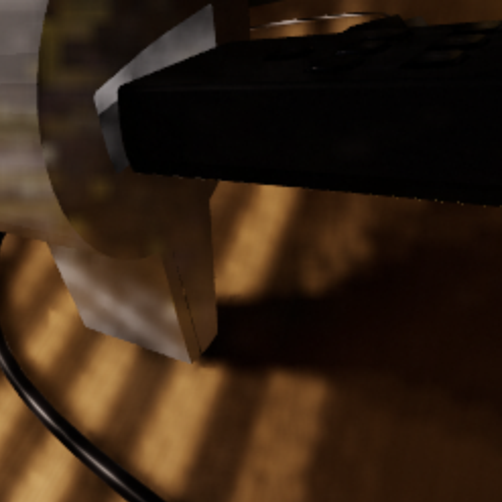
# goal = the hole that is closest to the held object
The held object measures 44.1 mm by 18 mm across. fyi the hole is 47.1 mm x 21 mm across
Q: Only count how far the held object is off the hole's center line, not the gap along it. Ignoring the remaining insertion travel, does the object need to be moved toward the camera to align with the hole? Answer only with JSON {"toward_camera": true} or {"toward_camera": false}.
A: {"toward_camera": false}

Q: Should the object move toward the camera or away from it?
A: away

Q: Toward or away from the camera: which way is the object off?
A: Toward the camera

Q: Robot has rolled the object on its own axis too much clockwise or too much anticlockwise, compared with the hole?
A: clockwise

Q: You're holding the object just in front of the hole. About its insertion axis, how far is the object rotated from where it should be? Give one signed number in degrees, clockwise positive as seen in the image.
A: +12.5°

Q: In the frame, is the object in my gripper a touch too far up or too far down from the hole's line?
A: down

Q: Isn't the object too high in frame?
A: No

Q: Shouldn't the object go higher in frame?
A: Yes
